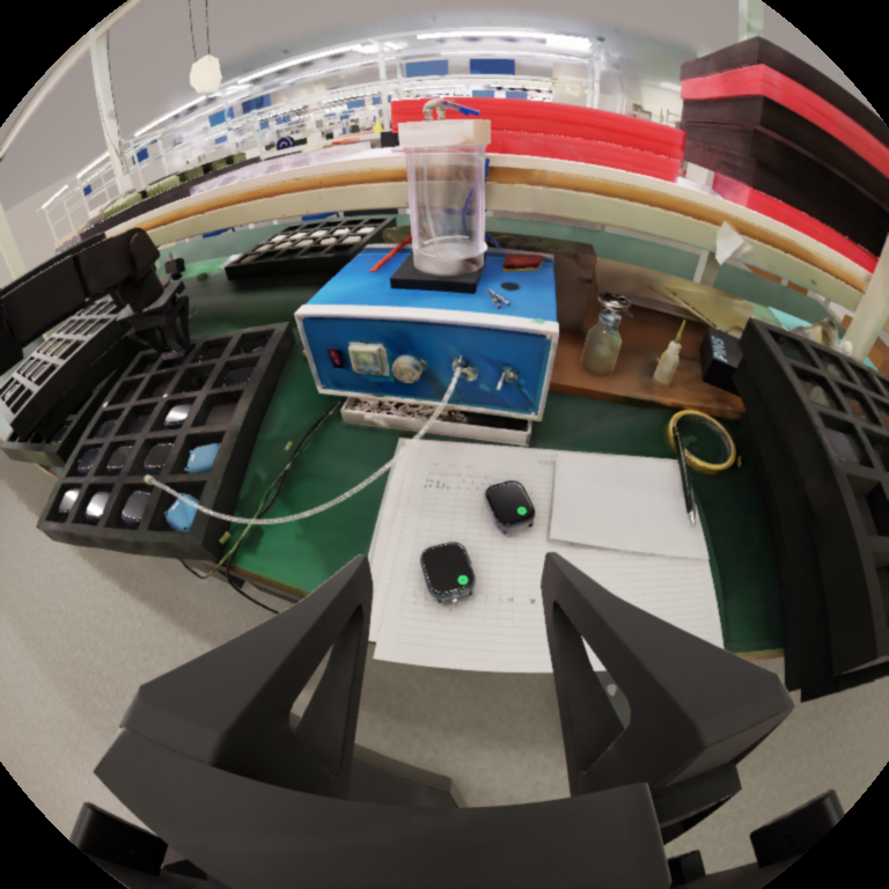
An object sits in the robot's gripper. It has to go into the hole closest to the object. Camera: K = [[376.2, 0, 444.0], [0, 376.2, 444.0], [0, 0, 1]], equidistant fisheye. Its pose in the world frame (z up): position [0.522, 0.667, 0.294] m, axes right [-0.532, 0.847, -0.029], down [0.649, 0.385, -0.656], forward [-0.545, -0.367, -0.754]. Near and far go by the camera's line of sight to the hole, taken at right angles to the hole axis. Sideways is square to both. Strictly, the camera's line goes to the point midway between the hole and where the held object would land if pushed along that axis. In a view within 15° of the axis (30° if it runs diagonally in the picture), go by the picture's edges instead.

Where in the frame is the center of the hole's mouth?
[176, 356]
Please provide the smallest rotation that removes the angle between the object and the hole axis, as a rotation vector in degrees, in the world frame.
[-3, 4, 0]
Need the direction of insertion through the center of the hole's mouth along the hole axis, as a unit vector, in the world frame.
[0.00, 0.00, -1.00]
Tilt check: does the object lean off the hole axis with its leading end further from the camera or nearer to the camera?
nearer
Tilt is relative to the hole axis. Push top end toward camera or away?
toward
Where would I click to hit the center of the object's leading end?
[178, 354]
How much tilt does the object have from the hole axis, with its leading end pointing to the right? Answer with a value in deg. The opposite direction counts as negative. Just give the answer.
-3
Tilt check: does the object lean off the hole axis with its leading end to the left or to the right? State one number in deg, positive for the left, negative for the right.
3
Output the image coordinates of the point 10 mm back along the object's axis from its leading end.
[176, 348]
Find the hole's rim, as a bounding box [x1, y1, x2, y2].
[155, 342, 197, 371]
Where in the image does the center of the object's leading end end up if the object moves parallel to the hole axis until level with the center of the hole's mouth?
[179, 355]
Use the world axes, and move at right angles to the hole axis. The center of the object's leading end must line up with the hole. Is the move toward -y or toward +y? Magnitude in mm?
Hard to tell from this view: somewhere between 8 mm -y and 11 mm +y. I'd look again from closer, or from another side.
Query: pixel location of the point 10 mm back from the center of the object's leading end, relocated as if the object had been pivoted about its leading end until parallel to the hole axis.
[176, 348]
